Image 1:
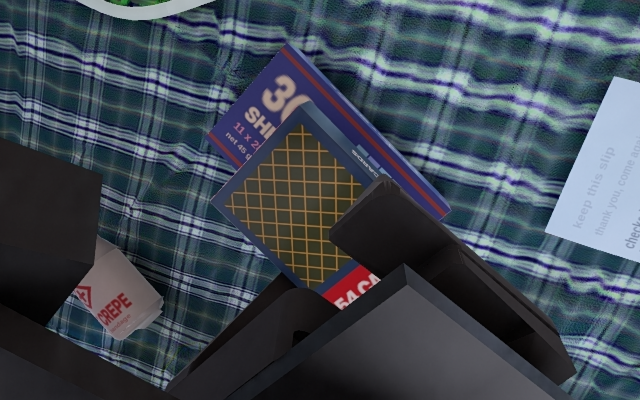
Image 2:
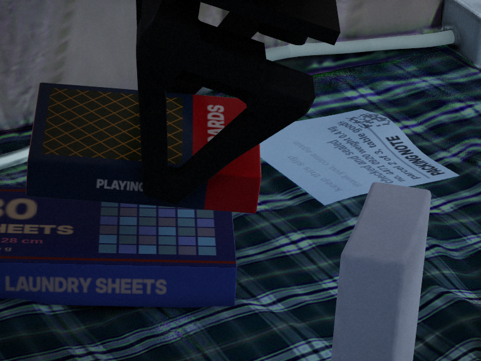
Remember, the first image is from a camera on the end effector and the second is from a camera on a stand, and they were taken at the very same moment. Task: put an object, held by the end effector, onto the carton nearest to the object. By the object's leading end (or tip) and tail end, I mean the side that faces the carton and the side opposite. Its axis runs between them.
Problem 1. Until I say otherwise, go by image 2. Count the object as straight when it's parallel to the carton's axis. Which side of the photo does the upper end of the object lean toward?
The right.
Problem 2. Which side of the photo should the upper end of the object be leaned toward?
The left.
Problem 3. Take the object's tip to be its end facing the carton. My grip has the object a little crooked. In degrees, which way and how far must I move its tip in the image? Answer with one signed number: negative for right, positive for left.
-3°
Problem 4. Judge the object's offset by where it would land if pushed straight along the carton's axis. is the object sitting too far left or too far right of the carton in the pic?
too far right
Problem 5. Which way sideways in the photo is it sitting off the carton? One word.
right
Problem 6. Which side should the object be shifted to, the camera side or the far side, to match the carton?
The far side, 2.7 mm.
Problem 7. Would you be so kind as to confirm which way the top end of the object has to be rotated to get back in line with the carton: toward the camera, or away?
Away
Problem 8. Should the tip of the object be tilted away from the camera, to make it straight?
No
